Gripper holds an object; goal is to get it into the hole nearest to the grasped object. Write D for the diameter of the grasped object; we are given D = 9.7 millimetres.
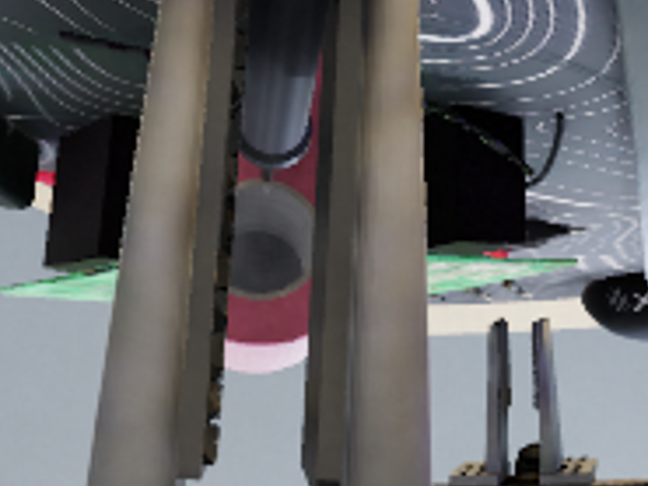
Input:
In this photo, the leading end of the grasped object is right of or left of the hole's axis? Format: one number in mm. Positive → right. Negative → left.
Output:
1
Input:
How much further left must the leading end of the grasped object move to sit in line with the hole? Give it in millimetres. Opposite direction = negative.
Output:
1
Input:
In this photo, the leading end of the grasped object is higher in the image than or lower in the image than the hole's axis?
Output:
Higher
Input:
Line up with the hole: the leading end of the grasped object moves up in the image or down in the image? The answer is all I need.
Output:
Down
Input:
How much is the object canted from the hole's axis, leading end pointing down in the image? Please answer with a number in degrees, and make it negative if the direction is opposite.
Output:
7
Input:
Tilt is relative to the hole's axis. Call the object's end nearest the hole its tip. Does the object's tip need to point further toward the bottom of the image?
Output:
No
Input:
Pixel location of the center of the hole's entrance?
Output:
(259, 239)
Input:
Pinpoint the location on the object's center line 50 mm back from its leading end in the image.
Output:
(285, 17)
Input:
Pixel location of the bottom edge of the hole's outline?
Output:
(258, 293)
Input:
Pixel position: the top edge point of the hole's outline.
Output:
(260, 185)
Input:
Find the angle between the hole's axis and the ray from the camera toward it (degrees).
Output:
10°
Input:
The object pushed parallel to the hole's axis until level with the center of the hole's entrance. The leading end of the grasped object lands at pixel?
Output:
(266, 182)
